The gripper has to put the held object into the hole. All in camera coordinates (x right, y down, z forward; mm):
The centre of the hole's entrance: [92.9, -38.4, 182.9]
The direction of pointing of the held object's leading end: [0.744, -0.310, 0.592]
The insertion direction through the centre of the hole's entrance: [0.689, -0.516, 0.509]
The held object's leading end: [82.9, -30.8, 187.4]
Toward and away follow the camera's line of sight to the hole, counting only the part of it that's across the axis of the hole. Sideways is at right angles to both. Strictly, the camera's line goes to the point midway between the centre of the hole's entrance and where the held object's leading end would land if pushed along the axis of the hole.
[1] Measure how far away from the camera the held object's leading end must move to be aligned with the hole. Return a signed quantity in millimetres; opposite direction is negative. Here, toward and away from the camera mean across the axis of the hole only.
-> -10.0
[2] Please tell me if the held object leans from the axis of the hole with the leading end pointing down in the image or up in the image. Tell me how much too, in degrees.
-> 10° down
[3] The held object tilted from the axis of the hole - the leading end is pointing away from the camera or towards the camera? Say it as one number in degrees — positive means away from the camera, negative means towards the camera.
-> 9
